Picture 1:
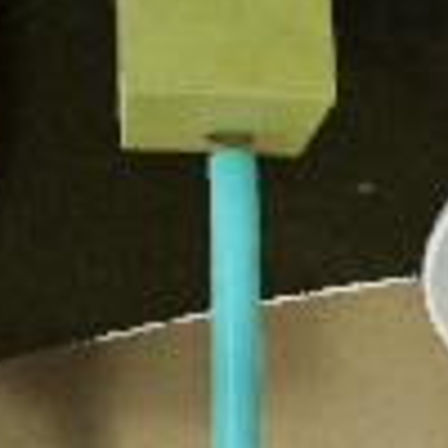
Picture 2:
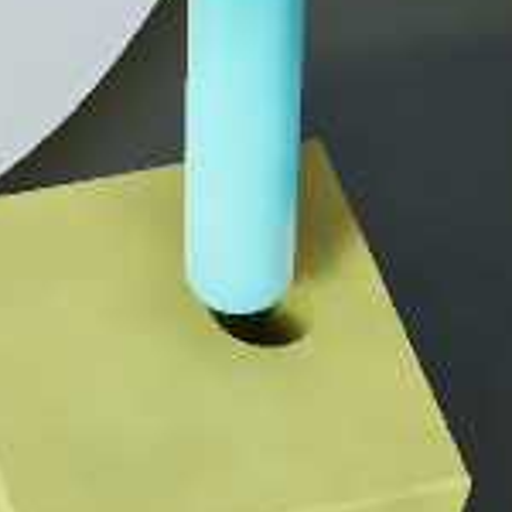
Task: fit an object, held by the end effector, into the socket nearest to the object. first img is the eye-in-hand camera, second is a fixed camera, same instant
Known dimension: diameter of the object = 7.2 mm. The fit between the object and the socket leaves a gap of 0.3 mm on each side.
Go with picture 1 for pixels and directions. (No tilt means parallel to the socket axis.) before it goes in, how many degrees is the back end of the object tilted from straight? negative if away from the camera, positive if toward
+9°
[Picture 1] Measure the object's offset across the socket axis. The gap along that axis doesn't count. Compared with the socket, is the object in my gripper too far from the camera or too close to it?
It's too close to the camera.
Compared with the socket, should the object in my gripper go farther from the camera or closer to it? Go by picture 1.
It should go farther from the camera.
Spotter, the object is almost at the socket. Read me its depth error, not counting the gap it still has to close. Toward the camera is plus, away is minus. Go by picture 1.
+2 mm
